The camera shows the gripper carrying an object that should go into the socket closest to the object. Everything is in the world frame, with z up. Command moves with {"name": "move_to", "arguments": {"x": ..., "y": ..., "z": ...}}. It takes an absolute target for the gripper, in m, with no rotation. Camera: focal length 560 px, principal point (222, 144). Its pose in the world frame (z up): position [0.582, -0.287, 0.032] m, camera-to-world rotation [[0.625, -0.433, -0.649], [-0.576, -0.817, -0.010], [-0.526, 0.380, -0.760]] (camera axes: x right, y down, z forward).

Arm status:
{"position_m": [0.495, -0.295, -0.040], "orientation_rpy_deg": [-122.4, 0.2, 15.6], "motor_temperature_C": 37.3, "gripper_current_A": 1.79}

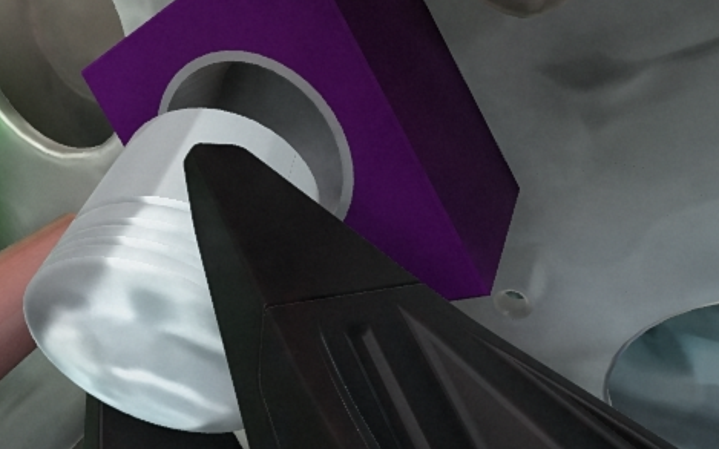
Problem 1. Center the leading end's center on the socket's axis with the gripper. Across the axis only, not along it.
{"name": "move_to", "arguments": {"x": 0.499, "y": -0.293, "z": -0.040}}
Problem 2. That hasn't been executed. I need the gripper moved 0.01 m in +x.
{"name": "move_to", "arguments": {"x": 0.505, "y": -0.295, "z": -0.040}}
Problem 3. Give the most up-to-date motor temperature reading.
37.3 C
